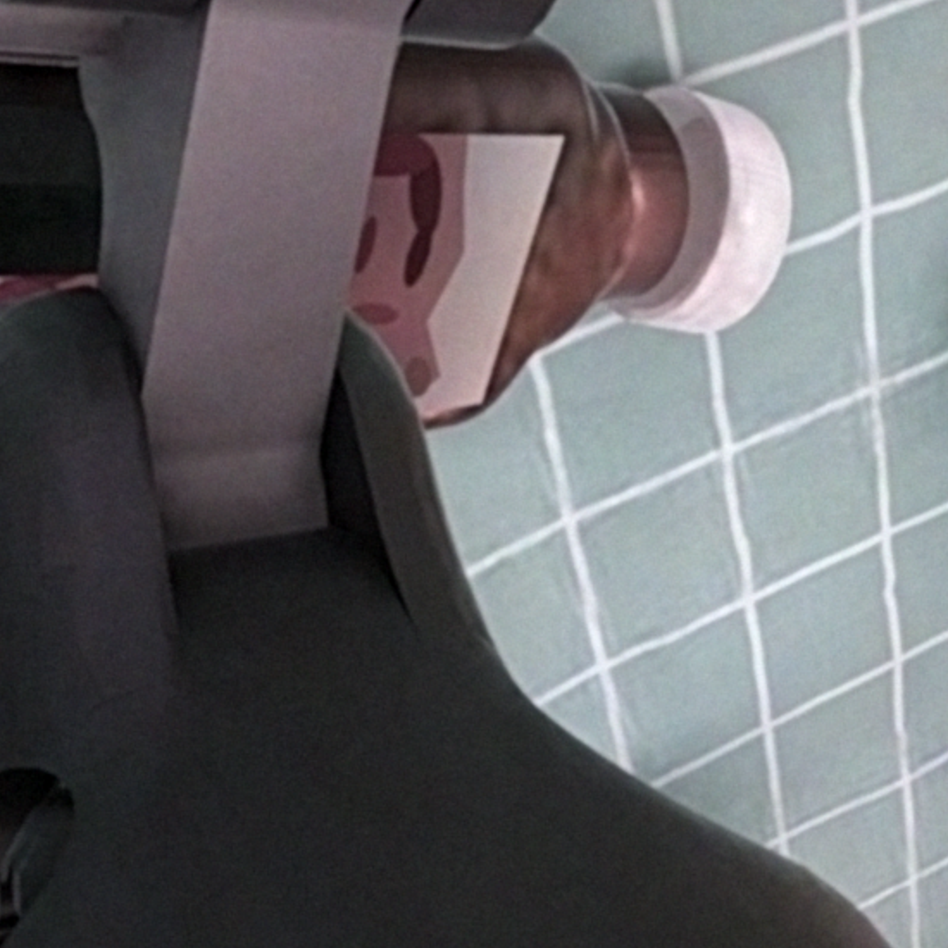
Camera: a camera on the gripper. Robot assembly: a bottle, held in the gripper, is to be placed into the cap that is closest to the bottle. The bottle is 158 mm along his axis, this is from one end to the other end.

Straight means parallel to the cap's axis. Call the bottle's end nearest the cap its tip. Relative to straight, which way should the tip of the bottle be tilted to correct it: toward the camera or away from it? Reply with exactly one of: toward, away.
toward

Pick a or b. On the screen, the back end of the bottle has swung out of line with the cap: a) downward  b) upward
a

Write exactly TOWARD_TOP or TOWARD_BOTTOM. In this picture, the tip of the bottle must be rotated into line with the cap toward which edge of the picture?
TOWARD_BOTTOM

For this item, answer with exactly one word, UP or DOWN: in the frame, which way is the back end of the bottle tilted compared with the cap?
DOWN
